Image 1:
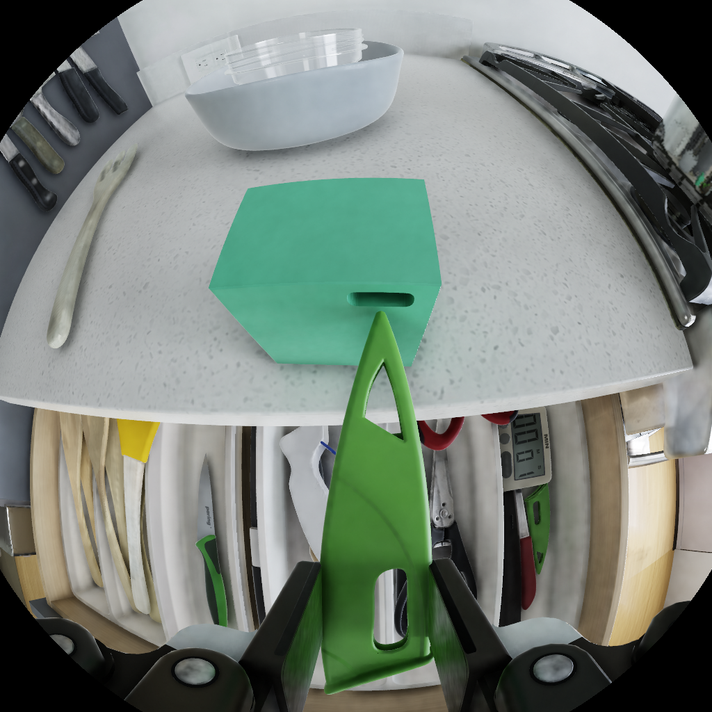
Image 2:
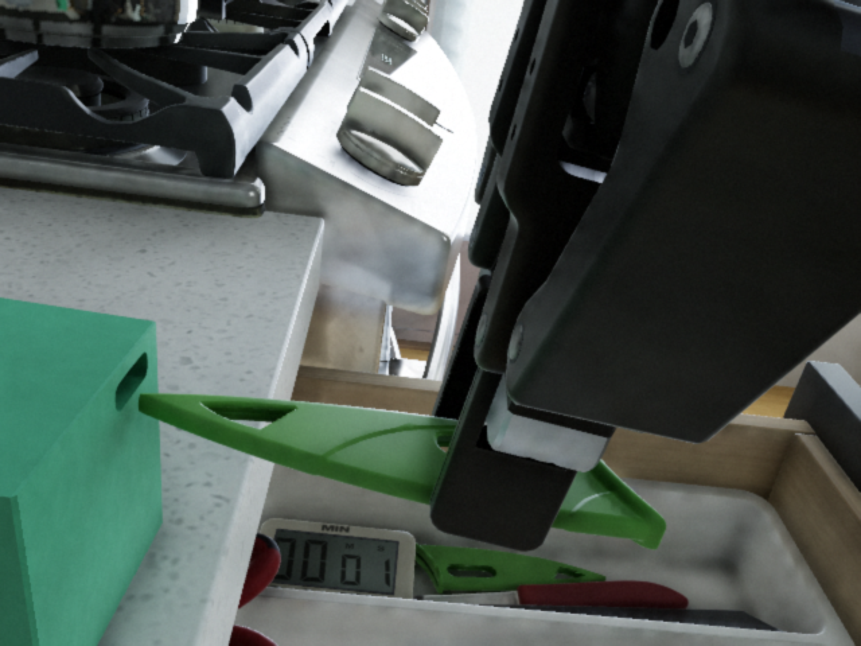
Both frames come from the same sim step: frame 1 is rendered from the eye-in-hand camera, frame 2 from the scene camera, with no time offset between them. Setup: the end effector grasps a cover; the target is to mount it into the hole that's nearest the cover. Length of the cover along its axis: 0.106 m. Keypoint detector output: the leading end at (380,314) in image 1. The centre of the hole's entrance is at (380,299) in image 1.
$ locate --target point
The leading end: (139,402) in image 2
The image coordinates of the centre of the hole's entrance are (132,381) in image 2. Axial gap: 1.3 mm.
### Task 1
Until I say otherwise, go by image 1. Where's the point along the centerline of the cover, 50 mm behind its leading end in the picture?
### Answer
(373,527)
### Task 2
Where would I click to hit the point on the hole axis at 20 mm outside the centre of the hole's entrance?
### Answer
(379,383)
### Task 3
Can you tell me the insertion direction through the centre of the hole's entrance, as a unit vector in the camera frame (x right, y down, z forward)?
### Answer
[0.04, -0.94, 0.34]
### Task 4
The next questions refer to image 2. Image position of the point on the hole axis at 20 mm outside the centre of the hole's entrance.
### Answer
(232,396)
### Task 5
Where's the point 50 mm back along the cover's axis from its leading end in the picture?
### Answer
(385,452)
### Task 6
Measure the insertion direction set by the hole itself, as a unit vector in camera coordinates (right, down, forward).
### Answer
[-0.99, -0.15, -0.01]
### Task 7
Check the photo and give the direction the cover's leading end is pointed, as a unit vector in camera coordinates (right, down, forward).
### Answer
[-0.98, -0.20, -0.03]
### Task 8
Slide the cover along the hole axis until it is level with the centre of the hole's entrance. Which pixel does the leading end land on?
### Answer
(133,401)
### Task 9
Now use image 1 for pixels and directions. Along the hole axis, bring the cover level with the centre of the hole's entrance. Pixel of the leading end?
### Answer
(380,310)
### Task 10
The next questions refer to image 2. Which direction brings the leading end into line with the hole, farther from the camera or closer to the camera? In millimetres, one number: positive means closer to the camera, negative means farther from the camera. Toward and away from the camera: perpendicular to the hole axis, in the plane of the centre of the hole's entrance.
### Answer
3
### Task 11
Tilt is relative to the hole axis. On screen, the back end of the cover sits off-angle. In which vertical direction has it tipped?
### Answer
Down
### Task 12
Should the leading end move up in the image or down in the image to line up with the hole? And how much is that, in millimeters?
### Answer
Up, 4 mm
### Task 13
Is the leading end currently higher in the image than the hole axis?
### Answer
No
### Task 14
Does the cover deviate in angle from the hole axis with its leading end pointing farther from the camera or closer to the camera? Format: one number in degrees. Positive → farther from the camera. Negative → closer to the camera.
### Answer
-2
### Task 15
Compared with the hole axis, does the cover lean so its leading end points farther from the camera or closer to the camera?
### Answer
Closer
